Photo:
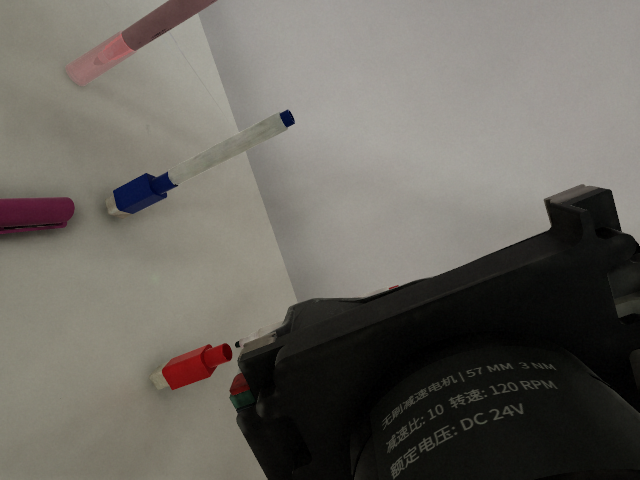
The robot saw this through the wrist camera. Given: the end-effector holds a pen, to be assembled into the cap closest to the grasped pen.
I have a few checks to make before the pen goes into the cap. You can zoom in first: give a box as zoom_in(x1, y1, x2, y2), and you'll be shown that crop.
zoom_in(180, 310, 280, 410)
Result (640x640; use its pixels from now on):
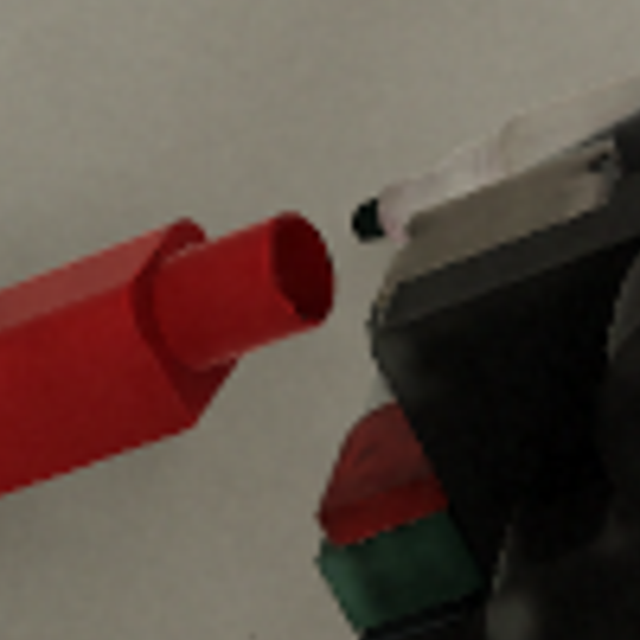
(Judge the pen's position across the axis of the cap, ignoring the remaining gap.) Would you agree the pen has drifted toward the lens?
No
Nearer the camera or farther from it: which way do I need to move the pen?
Nearer the camera.
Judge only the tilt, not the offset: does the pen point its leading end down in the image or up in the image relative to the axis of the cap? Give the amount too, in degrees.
2 degrees up
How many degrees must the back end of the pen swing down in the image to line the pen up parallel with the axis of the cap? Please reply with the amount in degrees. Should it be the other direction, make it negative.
-2
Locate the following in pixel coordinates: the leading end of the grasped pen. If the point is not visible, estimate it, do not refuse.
(355, 227)
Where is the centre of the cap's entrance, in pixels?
(302, 268)
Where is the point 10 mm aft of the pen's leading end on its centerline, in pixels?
(465, 191)
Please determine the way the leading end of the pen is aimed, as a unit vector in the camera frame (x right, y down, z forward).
[-0.91, 0.34, 0.25]
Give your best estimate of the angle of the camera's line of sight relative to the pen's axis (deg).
60
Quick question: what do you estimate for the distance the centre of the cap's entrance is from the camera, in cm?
20.5 cm
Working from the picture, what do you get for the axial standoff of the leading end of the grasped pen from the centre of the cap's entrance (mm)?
1.7
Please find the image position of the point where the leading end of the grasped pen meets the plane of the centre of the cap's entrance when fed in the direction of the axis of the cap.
(336, 233)
